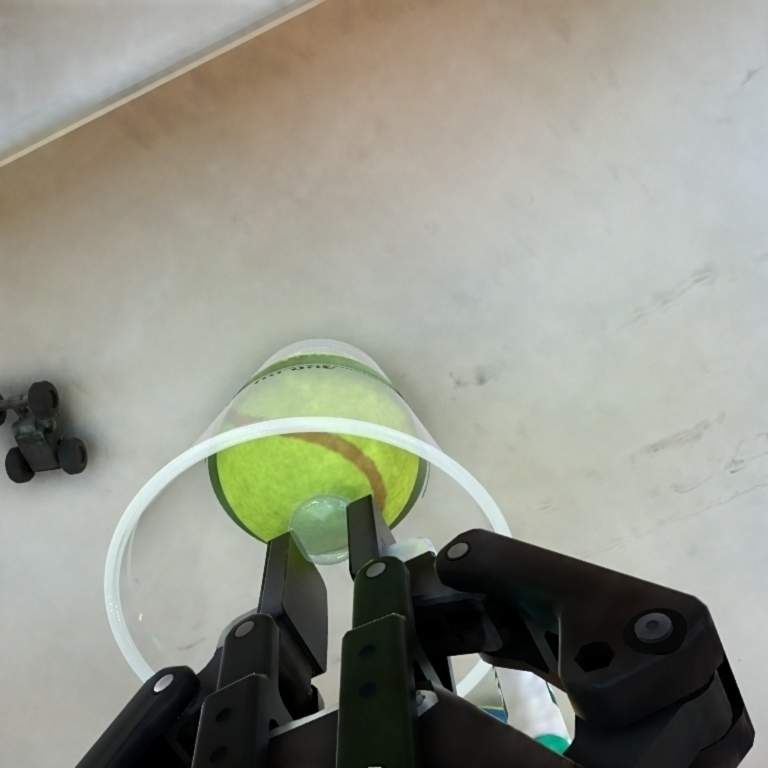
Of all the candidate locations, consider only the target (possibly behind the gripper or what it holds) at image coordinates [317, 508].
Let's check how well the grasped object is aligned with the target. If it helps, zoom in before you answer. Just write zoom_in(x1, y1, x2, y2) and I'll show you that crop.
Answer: zoom_in(280, 460, 420, 600)
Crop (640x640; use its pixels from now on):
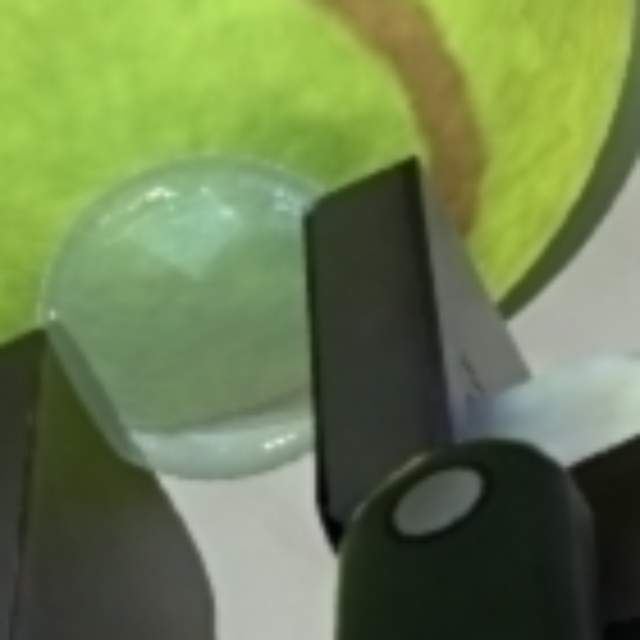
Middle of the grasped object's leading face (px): (214, 295)
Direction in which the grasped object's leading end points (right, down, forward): [-0.07, -0.28, 0.96]
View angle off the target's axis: 33°
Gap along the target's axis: 5.7 mm
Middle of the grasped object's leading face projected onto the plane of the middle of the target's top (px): (214, 243)

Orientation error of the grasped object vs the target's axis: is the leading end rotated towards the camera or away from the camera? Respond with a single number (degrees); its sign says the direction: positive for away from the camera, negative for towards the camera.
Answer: 7

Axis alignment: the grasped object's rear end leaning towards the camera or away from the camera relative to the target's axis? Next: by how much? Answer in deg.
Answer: Towards, 7°

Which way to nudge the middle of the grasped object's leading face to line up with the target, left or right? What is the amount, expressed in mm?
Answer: Left, 2.6 mm

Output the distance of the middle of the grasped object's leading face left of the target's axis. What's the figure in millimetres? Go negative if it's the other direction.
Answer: -2.6

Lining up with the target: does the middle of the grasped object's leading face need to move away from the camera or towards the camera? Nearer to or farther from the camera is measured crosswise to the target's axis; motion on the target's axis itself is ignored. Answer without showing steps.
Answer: Towards

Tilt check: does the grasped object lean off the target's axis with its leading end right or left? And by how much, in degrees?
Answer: Right, 1°
